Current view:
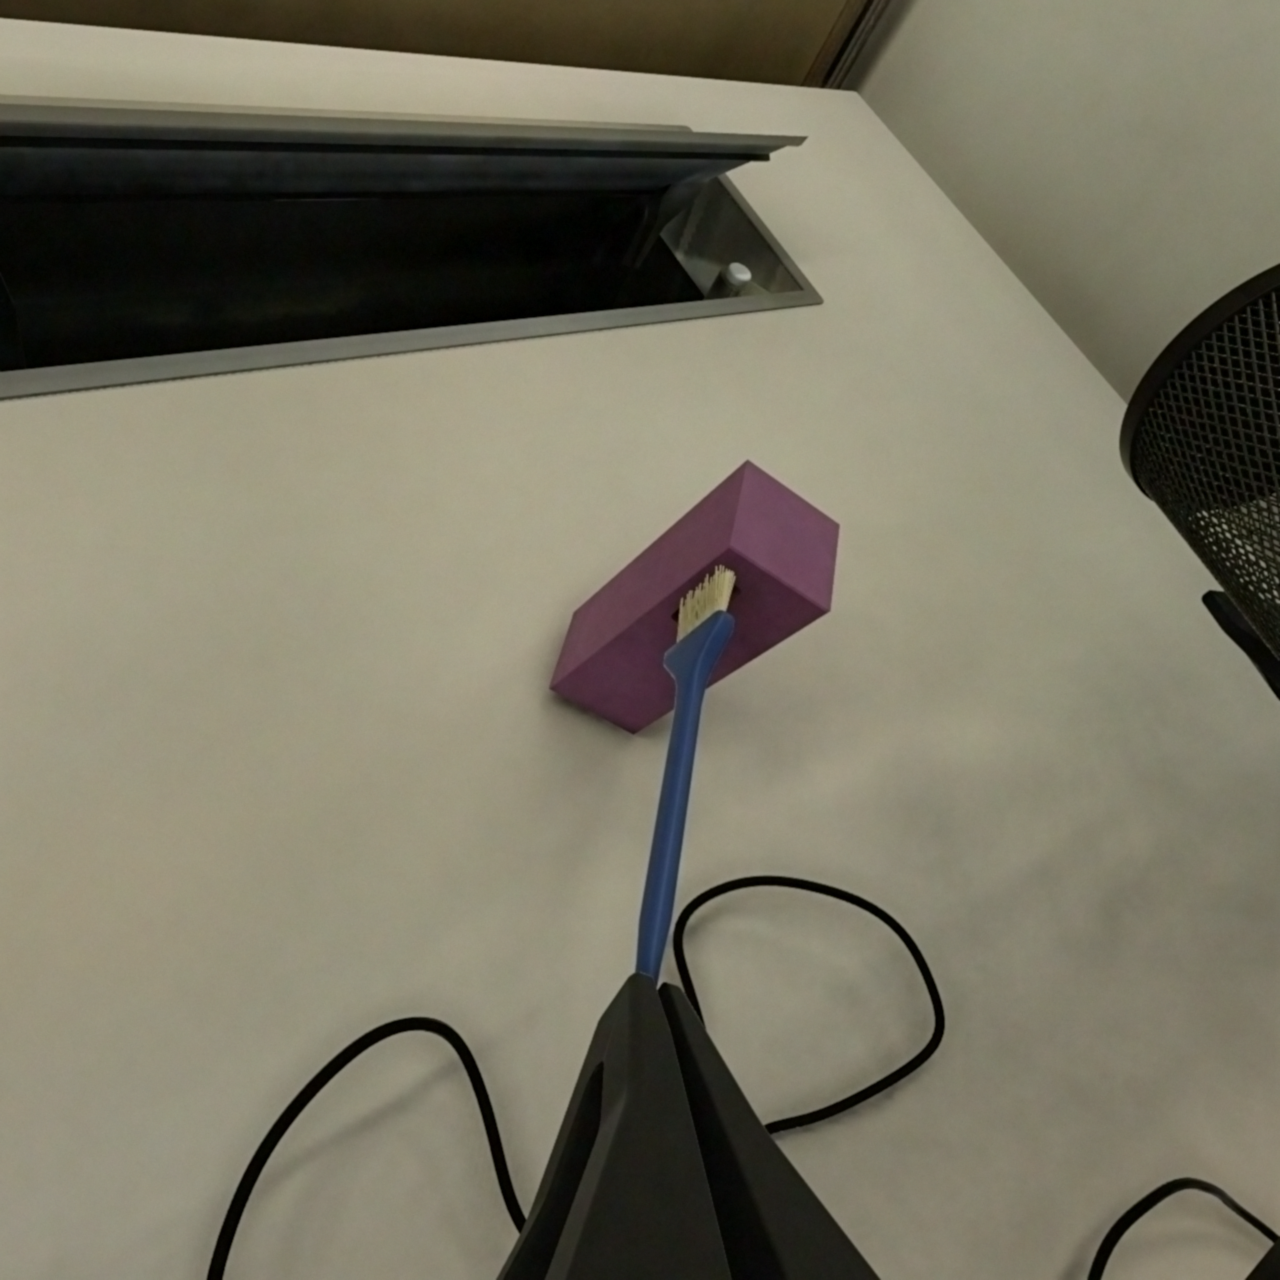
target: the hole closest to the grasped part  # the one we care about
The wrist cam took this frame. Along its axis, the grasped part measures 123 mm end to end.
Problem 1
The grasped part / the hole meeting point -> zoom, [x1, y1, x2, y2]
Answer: [420, 470, 870, 920]
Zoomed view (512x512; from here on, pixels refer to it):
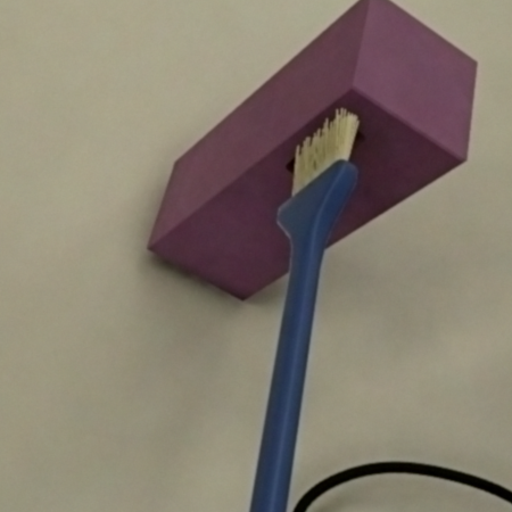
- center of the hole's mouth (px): [324, 153]
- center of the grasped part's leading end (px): [325, 134]
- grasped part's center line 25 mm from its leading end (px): [312, 218]
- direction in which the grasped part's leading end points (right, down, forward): [0.16, -0.71, 0.69]
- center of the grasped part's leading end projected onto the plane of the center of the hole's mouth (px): [331, 108]
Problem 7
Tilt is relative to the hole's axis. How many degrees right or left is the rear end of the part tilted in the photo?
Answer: 2° right.
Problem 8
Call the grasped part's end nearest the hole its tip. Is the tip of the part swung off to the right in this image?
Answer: No.
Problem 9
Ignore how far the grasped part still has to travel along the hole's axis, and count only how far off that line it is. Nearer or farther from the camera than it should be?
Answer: nearer
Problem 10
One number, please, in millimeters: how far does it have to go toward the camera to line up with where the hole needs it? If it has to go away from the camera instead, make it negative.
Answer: -15.5 mm
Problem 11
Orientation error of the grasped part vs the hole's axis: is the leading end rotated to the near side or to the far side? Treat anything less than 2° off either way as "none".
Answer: far side
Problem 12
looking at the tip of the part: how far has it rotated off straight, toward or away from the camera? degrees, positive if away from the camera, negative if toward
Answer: +7°
